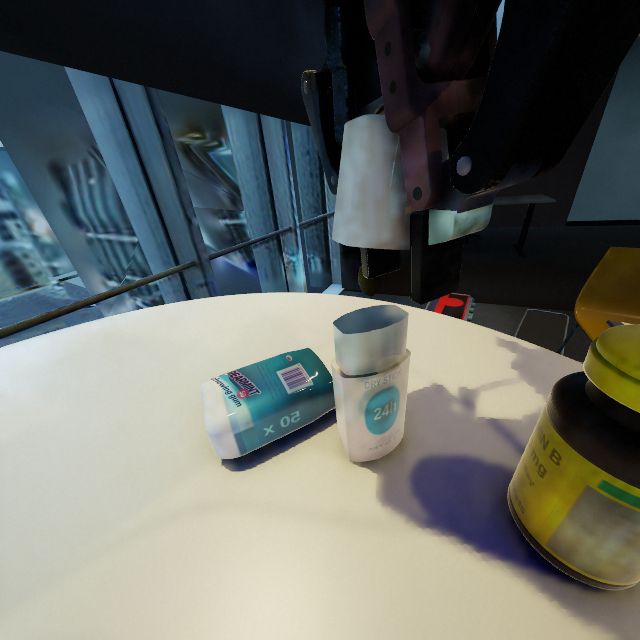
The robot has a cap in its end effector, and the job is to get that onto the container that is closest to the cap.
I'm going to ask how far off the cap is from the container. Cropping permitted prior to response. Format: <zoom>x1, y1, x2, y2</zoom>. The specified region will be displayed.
<zoom>200, 120, 510, 430</zoom>
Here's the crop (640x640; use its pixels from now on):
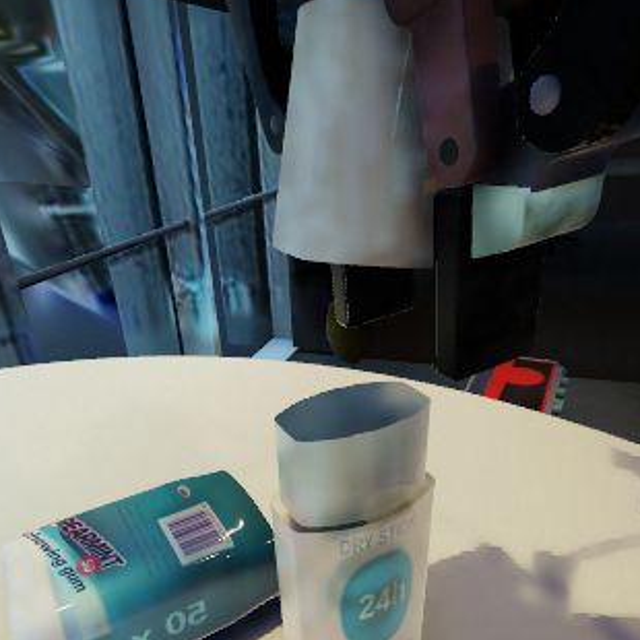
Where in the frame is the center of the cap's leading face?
[375, 254]
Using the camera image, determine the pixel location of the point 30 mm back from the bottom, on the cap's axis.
[405, 99]
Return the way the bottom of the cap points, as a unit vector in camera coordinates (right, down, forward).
[-0.09, 0.89, 0.45]
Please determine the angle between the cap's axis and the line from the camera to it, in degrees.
81.6°
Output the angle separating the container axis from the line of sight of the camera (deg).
61.2°
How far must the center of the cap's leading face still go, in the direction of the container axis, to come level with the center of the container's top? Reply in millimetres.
38 mm
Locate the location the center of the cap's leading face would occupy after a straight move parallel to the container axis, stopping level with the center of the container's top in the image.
[373, 404]
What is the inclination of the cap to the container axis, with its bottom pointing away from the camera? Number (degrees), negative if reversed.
-4.3
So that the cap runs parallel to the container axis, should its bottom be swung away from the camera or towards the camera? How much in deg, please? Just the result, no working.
Away, 4.3°
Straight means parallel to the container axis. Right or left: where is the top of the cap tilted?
right
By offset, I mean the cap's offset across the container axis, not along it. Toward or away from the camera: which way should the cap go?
Toward the camera
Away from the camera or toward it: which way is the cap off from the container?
away
